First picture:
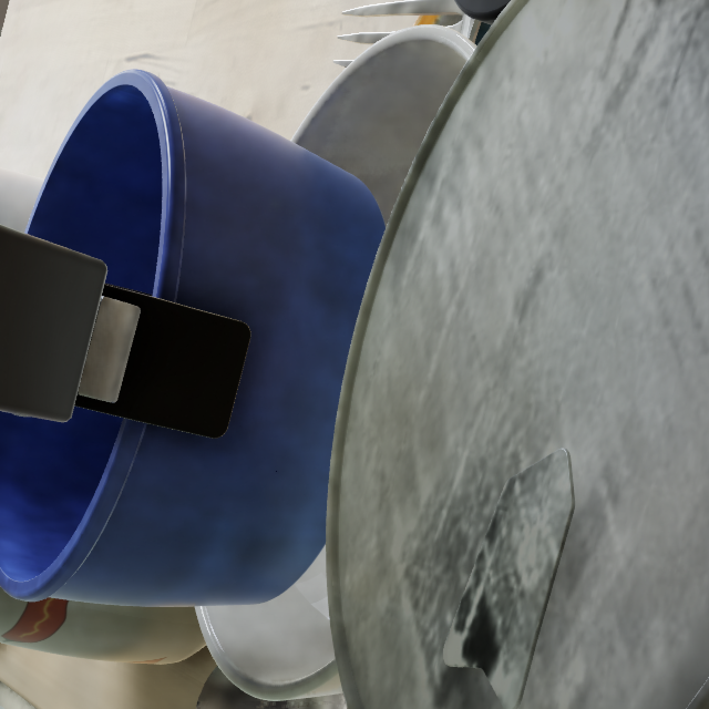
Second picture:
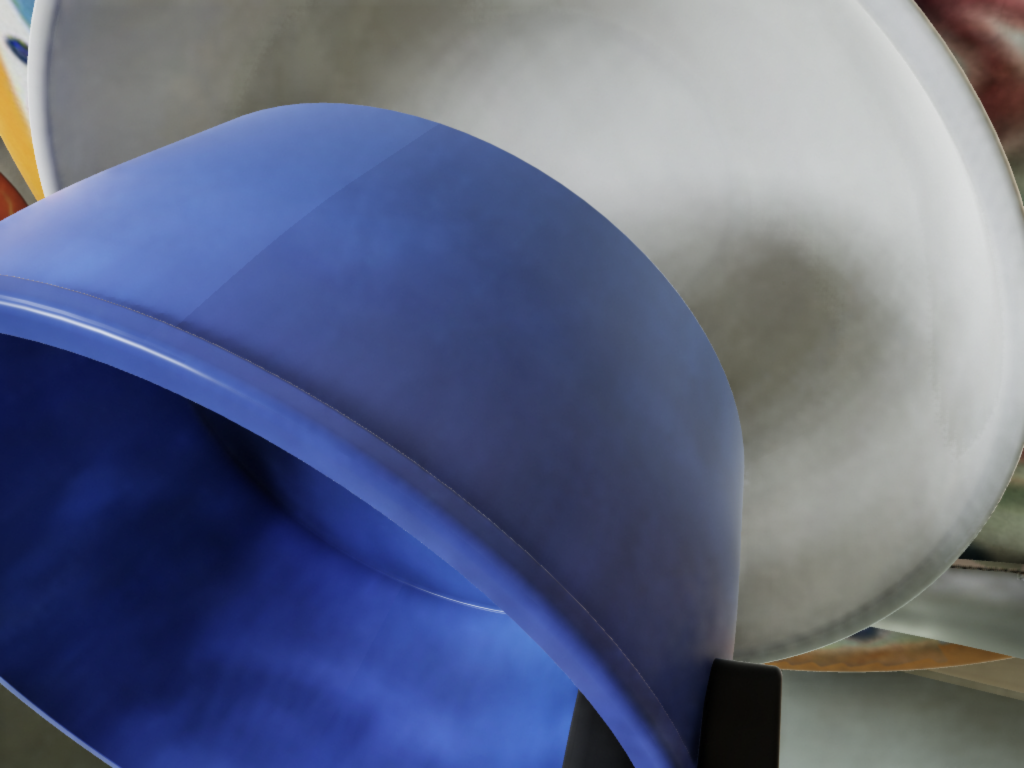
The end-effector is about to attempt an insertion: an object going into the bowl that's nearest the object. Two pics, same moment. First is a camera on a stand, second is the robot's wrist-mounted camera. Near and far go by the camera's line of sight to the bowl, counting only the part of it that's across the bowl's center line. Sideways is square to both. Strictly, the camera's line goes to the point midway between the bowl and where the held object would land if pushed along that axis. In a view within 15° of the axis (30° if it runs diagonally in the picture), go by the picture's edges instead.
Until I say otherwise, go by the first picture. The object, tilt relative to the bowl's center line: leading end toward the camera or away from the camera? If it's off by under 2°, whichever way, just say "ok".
ok
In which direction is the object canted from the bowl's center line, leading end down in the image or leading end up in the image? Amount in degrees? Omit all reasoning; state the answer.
1° up
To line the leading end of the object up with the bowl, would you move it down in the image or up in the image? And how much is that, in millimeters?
9 mm up
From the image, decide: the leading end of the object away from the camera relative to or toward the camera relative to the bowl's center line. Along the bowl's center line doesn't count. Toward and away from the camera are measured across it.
Away
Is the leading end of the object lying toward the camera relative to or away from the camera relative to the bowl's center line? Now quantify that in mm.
6 mm away
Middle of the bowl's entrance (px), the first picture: [333, 355]
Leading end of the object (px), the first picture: [291, 386]
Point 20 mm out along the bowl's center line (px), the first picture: [246, 332]
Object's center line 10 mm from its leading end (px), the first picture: [248, 376]
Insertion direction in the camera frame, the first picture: [0.88, 0.23, 0.40]
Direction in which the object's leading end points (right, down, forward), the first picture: [0.89, 0.22, 0.40]
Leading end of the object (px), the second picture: [424, 399]
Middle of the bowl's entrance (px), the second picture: [466, 339]
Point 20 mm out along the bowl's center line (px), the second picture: [400, 433]
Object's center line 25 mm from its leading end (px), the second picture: [338, 527]
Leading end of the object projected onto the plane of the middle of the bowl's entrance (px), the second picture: [439, 378]
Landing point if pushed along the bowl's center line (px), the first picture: [312, 392]
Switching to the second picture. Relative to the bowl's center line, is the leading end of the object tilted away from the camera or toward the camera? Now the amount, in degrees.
1° toward
